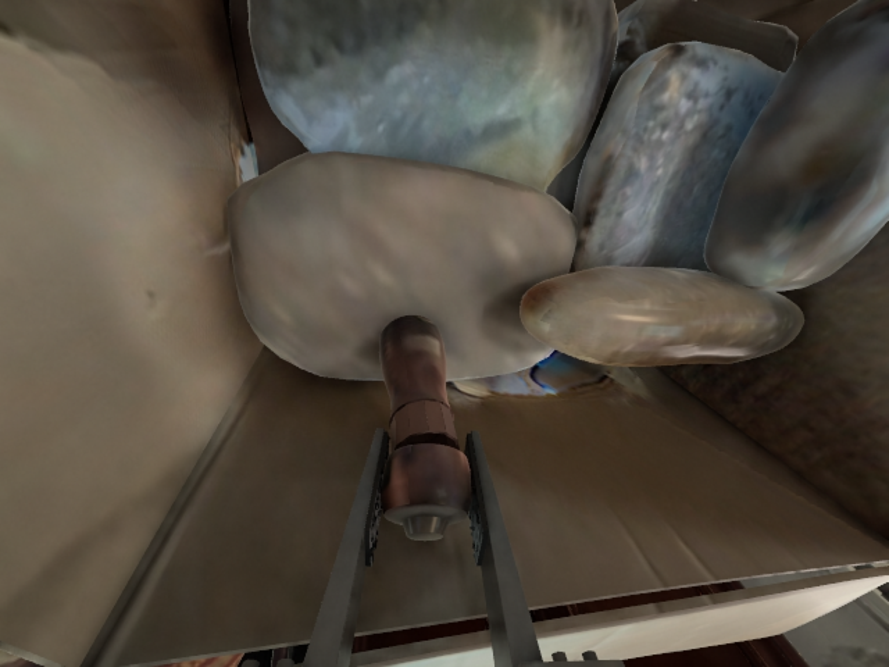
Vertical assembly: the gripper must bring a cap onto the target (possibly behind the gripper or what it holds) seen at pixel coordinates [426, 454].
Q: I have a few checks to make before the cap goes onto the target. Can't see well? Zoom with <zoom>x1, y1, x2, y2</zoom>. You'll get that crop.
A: <zoom>320, 390, 530, 600</zoom>
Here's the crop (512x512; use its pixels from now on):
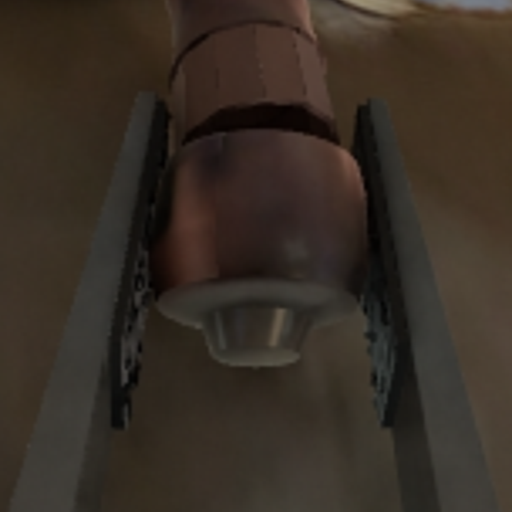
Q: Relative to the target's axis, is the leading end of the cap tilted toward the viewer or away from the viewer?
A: Toward
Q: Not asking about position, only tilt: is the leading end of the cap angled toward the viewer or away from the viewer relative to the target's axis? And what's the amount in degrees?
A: 12° toward
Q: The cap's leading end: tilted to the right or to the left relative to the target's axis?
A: Right
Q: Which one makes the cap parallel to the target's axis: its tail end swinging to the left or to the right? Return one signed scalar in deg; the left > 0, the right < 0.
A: -10
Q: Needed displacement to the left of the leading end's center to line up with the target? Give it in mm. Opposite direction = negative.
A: 0
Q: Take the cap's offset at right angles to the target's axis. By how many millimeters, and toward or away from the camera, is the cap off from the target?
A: 2 mm toward the camera.
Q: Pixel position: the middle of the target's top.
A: (260, 155)
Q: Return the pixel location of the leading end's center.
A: (262, 173)
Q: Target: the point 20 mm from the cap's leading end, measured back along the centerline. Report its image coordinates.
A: (258, 287)
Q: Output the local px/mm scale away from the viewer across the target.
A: 3.1
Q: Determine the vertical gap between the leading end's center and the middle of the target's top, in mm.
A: 6
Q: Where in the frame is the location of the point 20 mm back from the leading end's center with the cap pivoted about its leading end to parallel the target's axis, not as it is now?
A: (276, 274)
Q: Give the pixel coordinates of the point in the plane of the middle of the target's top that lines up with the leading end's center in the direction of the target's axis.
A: (258, 148)
